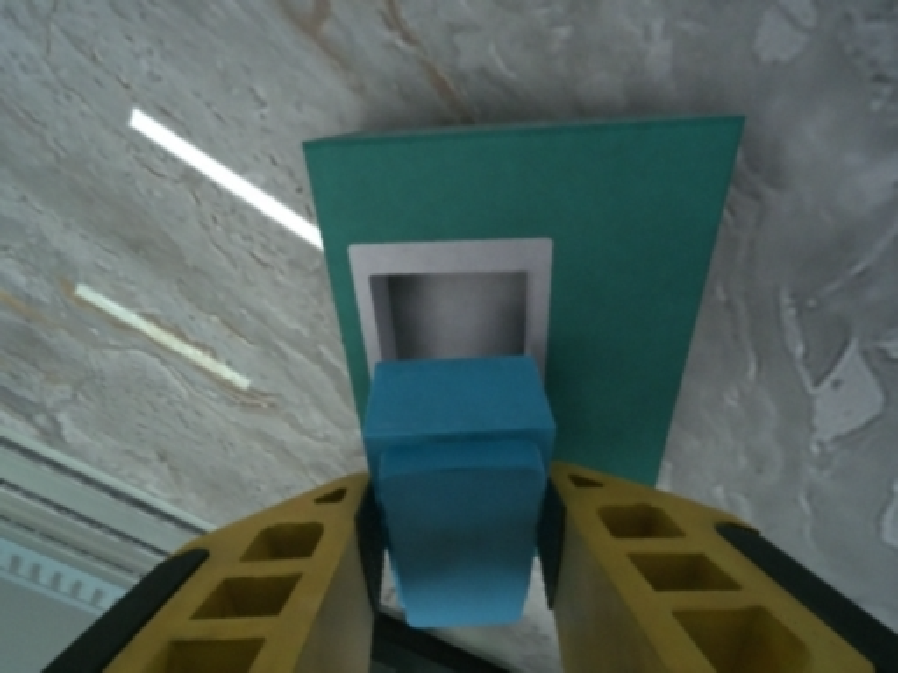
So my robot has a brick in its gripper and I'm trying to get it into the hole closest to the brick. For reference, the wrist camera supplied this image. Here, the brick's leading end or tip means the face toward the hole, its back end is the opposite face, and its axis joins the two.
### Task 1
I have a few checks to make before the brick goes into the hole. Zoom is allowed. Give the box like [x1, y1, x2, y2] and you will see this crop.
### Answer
[150, 183, 640, 673]
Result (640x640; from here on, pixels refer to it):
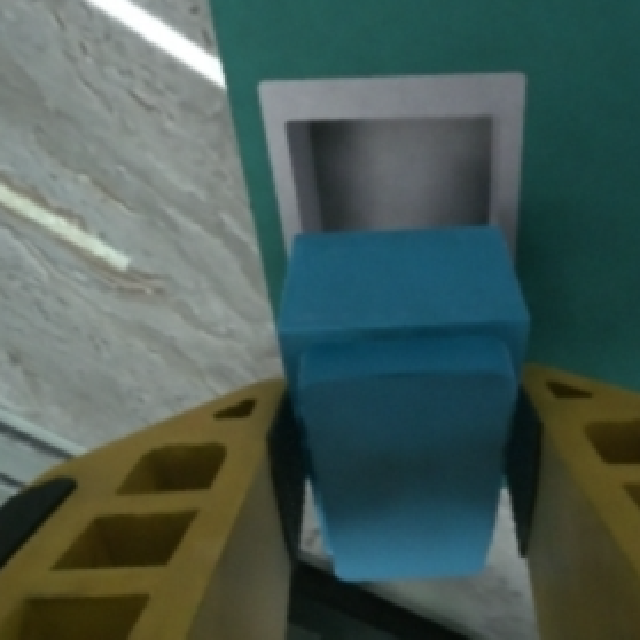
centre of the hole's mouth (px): [400, 285]
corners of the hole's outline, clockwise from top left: [284, 120], [501, 114], [489, 411], [329, 407]
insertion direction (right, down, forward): [0.08, -0.48, 0.87]
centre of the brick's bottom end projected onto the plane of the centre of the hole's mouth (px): [403, 332]

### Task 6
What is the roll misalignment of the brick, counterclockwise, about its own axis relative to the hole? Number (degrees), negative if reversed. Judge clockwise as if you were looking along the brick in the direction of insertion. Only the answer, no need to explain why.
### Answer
-2

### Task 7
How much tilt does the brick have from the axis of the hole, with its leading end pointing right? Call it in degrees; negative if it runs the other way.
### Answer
-7

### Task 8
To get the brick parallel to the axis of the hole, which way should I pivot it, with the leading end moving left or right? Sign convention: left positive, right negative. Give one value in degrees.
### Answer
-7

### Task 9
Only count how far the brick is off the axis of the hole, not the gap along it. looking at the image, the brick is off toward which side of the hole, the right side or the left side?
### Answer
the right side

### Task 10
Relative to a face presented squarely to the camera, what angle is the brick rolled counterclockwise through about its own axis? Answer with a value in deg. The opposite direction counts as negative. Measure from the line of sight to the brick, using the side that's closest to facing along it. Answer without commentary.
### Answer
-1

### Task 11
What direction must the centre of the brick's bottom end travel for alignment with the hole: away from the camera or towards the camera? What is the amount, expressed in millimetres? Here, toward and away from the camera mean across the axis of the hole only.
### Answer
towards, 11.4 mm

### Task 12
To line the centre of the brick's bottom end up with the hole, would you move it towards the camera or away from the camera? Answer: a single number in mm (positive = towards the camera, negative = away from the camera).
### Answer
11.4

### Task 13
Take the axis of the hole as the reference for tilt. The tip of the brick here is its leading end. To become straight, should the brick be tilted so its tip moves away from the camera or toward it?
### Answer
It should be tilted so its tip moves away from the camera.

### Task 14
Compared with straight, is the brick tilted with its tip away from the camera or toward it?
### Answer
It's tilted with its tip toward the camera.
